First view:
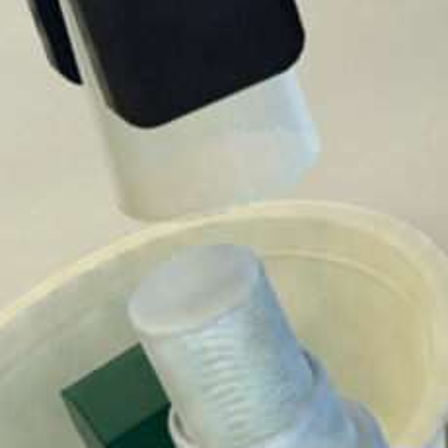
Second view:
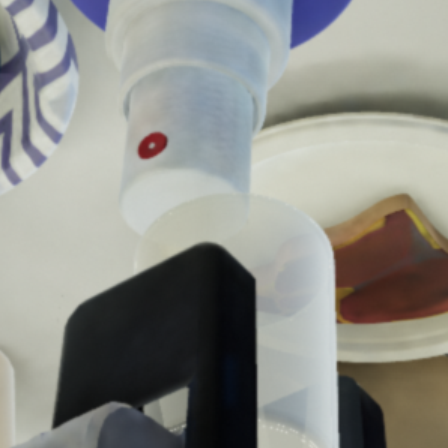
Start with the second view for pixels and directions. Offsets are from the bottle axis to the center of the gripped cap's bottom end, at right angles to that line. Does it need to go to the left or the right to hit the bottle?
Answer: left
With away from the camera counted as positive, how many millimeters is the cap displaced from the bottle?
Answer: -4.9 mm
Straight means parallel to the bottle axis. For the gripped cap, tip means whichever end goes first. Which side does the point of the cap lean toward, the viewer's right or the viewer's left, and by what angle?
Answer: The viewer's left, 3°
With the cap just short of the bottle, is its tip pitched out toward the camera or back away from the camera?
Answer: Back away from the camera
